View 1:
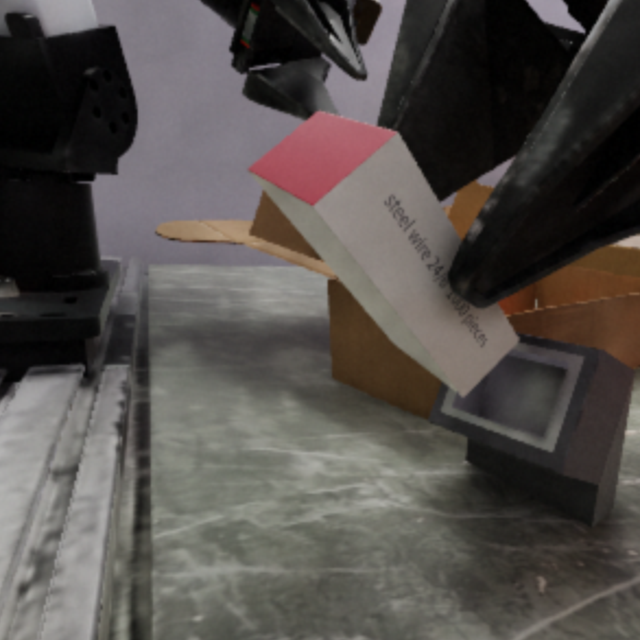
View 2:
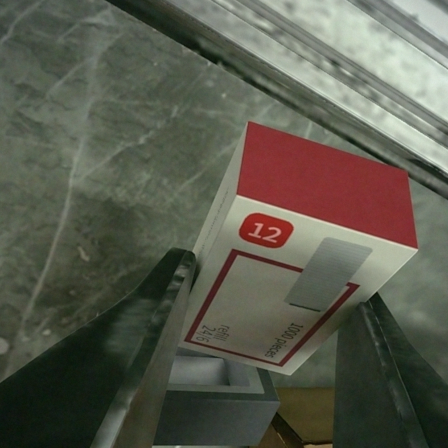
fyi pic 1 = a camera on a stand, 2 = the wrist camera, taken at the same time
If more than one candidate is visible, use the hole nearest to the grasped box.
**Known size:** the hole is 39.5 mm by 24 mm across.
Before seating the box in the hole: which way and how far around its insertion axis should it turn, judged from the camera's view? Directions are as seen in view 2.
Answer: counterclockwise 14°
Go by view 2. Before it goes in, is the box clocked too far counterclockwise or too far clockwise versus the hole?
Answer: clockwise
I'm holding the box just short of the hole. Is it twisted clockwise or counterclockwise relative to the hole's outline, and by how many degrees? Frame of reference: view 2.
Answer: Clockwise, 14 degrees.
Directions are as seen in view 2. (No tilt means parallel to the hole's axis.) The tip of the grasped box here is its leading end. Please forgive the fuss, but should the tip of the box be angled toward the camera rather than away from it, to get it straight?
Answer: Yes
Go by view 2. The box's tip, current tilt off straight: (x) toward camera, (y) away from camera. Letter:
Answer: y
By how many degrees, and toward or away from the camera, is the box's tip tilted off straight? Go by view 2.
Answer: 20 degrees, away from the camera.
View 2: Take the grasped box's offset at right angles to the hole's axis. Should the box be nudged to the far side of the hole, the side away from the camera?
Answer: Yes
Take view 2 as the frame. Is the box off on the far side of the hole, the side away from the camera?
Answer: No
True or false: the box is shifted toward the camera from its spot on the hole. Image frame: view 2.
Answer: True
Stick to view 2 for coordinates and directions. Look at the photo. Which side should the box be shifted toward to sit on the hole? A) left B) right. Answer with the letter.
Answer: A
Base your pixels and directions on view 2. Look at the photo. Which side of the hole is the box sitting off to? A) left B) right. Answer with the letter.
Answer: B
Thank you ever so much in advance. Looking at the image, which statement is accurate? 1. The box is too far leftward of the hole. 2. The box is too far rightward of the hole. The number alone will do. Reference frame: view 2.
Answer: 2
